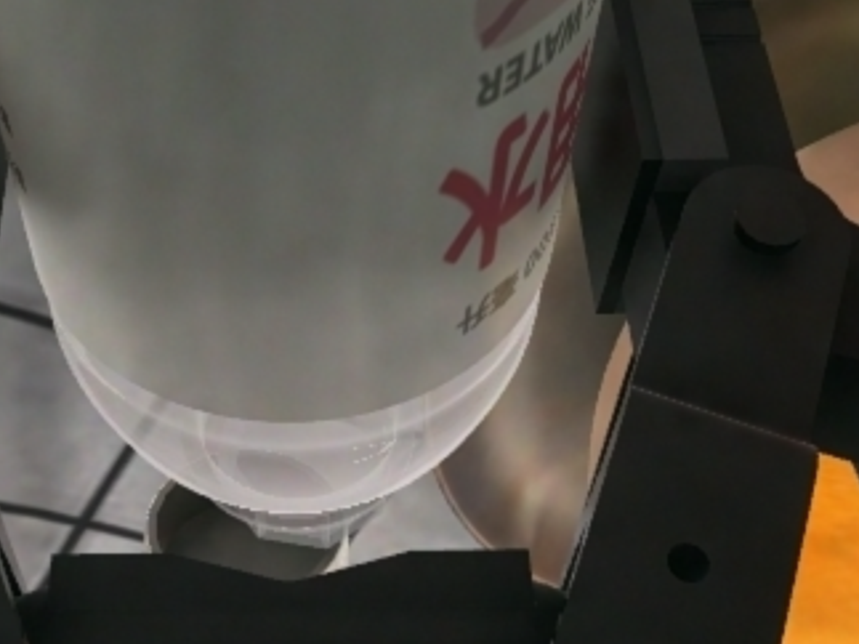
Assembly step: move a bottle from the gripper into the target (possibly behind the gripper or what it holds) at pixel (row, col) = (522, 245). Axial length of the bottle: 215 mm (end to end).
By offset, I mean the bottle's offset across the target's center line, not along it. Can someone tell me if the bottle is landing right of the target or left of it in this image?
It's landing right of it.
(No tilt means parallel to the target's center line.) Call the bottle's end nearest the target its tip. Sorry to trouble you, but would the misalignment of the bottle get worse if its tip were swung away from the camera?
Yes
